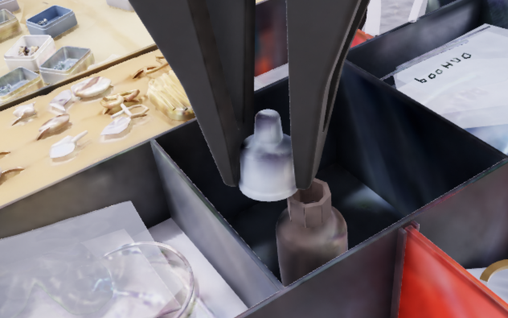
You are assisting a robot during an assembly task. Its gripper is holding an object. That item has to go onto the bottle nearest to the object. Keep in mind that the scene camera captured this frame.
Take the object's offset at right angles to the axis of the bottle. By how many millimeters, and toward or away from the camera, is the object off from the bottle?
3 mm toward the camera.
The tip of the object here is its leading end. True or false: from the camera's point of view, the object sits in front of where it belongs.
True
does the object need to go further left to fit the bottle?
no
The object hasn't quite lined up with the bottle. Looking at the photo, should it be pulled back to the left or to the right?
It should be pulled back to the right.
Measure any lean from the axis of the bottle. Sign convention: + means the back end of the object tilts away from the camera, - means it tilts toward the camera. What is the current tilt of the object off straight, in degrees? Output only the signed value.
+11
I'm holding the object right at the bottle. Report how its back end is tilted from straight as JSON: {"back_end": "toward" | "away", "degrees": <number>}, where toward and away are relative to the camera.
{"back_end": "away", "degrees": 11}
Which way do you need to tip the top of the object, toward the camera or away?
toward
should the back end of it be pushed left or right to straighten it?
left
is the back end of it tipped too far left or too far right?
right
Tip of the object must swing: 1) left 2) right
2
